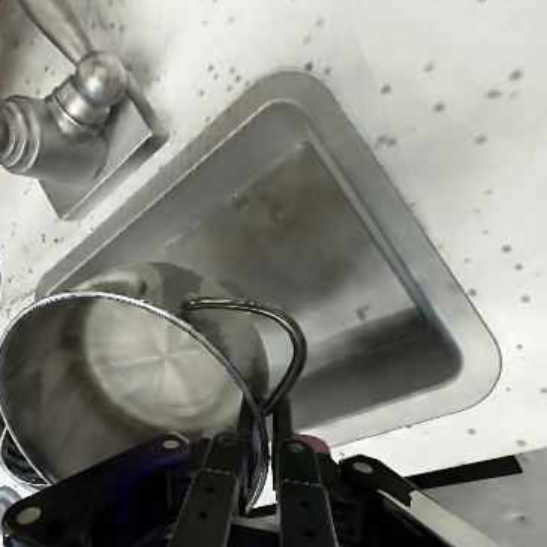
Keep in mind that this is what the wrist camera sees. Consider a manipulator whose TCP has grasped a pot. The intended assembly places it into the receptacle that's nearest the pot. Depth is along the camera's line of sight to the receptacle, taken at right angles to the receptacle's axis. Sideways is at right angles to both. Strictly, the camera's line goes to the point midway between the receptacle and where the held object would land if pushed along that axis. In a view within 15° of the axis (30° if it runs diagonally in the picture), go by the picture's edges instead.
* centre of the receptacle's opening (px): (199, 326)
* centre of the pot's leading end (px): (166, 355)
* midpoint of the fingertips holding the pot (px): (265, 415)
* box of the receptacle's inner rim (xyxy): [41, 87, 477, 481]
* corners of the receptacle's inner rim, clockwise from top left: (41, 299), (288, 87), (477, 374), (141, 481)
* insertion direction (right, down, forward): [0.48, -0.19, 0.85]
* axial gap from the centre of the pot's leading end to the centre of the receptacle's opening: 28 mm
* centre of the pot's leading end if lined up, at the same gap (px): (177, 340)
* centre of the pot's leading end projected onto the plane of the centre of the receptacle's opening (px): (188, 340)

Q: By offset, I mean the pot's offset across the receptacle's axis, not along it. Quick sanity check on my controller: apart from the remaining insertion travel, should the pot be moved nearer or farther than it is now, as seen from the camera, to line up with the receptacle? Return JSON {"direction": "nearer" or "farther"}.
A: {"direction": "nearer"}

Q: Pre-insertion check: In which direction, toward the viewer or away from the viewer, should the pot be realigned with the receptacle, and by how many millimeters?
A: Toward the viewer, 12 mm

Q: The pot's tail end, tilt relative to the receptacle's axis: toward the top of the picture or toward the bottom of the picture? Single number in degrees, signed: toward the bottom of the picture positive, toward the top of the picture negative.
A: 13

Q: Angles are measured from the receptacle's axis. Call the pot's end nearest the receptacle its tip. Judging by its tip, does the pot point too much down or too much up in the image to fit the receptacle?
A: up
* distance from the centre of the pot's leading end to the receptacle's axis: 12 mm
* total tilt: 13°
